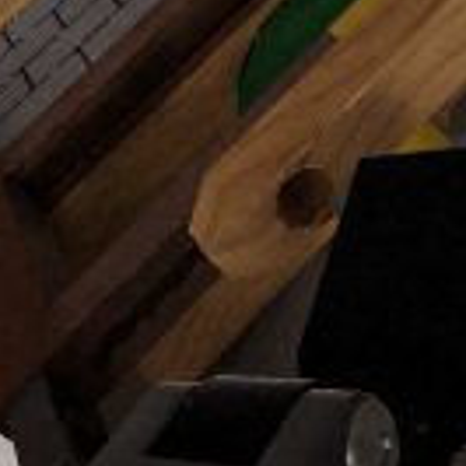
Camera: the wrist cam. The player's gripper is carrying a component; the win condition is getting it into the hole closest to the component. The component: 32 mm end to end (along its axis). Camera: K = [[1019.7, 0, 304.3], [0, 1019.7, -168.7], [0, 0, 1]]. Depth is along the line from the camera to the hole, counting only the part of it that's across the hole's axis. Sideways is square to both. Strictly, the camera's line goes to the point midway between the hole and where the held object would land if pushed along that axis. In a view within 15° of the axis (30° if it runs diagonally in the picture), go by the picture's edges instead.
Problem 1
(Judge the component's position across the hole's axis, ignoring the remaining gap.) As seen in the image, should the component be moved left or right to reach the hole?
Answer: Left
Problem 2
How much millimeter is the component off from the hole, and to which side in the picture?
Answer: 1.7 mm to the right
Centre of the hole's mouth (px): (305, 196)
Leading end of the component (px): (337, 205)
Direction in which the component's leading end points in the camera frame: [-0.69, 0.09, 0.72]
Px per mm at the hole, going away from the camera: 7.8
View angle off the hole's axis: 41°
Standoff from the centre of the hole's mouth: 4.2 mm
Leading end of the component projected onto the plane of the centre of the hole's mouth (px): (318, 183)
